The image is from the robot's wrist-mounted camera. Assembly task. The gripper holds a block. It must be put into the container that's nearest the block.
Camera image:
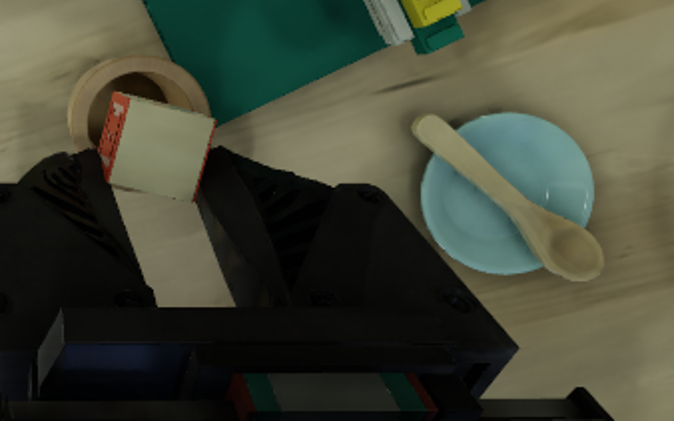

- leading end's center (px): (142, 136)
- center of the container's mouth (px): (141, 124)
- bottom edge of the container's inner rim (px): (140, 177)
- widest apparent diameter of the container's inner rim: 107 px
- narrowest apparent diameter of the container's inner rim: 105 px
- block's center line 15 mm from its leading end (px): (151, 143)
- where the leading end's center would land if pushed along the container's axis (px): (134, 130)

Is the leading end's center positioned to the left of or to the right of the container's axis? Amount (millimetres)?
3 mm left

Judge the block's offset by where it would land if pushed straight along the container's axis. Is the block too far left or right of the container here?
left

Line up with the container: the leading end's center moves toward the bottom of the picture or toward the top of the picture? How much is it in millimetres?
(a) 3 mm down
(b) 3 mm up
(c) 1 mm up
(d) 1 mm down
b

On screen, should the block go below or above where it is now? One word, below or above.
above

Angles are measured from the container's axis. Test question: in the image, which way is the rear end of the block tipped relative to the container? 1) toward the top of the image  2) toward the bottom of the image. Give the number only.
2

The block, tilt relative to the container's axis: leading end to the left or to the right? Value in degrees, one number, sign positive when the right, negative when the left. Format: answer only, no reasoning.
-4
